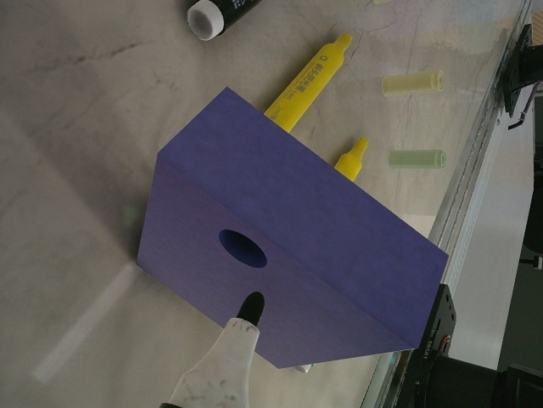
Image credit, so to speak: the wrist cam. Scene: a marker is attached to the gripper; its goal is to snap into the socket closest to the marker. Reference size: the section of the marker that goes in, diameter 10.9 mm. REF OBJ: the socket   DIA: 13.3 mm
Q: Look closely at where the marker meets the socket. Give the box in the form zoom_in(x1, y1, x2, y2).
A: zoom_in(140, 168, 380, 408)
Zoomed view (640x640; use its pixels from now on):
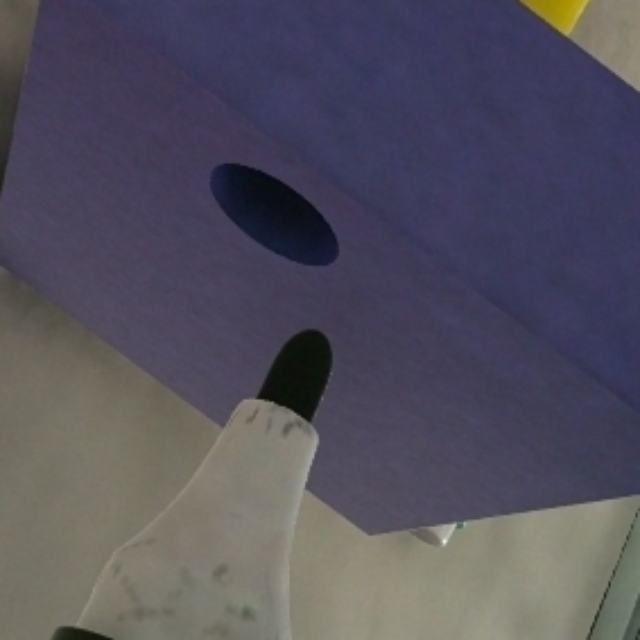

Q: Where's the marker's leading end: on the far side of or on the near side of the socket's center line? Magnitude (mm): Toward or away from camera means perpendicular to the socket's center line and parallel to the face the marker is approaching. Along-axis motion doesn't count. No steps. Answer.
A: Near side, 5 mm

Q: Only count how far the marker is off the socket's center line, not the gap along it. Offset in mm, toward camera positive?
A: 5 mm

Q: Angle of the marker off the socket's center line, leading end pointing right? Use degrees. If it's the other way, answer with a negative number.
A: -7

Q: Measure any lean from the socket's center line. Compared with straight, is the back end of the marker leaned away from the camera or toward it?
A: Toward the camera

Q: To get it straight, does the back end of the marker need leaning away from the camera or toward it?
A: Away from the camera
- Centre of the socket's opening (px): (272, 216)
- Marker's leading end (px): (318, 332)
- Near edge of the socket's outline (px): (289, 186)
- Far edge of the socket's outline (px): (258, 243)
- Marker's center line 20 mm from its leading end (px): (205, 586)
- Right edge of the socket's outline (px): (336, 259)
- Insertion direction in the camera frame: [0.49, -0.69, 0.53]
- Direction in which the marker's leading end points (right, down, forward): [0.36, -0.72, 0.59]
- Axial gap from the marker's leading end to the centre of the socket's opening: 8 mm
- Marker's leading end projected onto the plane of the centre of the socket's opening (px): (368, 252)
